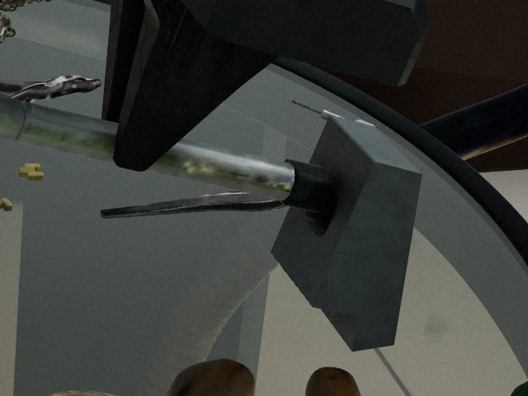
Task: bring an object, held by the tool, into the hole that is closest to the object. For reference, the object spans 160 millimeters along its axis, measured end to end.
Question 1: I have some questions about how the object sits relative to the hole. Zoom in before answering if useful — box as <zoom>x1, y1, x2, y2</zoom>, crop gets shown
<zoom>180, 70, 420, 310</zoom>
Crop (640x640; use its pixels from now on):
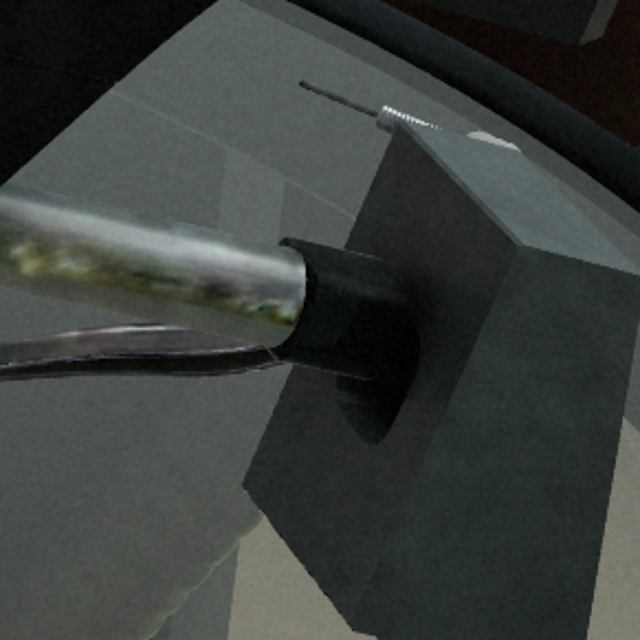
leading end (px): x=379, y=320
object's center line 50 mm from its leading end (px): x=27, y=240
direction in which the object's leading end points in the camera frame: [0.87, 0.19, 0.46]
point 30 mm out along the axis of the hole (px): x=172, y=319
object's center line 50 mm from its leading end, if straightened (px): x=30, y=233
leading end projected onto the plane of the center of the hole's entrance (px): x=395, y=324
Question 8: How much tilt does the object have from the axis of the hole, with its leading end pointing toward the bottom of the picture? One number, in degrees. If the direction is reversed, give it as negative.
-1
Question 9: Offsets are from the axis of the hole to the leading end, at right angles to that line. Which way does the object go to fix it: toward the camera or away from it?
Away from the camera, 1.7 mm.
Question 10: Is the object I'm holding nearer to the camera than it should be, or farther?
It's nearer than it should be.
